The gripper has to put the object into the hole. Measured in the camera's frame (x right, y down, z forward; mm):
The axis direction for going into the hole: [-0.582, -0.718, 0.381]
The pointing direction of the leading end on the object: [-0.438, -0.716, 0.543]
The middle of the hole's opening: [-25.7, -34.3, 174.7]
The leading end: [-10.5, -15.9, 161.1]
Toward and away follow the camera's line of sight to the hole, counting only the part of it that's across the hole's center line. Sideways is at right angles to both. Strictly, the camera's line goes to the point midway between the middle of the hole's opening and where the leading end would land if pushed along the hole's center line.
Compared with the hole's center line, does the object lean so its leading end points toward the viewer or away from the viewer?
Away

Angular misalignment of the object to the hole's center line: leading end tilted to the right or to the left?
Right

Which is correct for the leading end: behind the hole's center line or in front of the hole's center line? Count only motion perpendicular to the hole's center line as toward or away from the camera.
In front
